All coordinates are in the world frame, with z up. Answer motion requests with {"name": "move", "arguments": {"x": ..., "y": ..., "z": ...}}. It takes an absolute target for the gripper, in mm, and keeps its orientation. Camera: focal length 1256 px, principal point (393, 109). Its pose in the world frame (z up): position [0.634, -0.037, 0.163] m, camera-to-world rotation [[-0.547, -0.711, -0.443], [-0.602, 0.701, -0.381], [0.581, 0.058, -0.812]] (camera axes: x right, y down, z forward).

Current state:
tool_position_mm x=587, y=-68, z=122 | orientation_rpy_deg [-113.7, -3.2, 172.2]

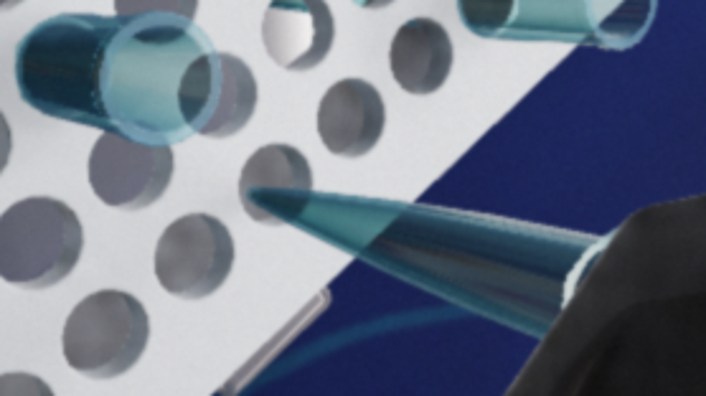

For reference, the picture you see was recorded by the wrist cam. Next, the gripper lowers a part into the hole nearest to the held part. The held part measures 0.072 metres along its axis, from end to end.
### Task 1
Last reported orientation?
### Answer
[-113.7, -3.2, 172.2]
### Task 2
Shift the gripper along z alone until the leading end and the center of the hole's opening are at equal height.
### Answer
{"name": "move", "arguments": {"x": 587, "y": -68, "z": 122}}
